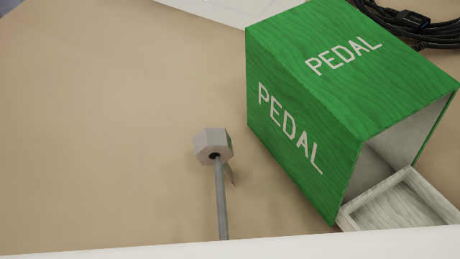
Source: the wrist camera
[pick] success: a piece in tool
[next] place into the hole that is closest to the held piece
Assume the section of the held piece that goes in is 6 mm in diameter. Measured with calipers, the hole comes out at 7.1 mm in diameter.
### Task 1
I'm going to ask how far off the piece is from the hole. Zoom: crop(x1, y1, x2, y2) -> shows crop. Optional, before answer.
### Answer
crop(160, 110, 260, 210)
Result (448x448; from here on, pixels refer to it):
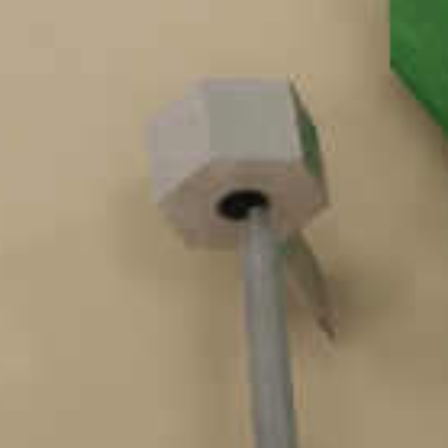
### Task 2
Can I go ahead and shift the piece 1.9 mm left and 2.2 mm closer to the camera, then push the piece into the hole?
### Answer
No. That move goes the wrong way. Tilt the piece's back end 3° right, pivoting on its leading end. Shift the piece 1.9 mm left and 2.2 mm farther from the camera. Then push it straight in.
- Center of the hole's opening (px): (243,205)
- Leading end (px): (256,209)
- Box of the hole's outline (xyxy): [220, 191, 266, 218]
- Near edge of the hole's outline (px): (241,191)
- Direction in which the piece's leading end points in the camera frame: [-0.09, -0.78, 0.62]
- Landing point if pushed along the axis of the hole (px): (254,195)
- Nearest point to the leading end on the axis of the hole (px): (245,219)
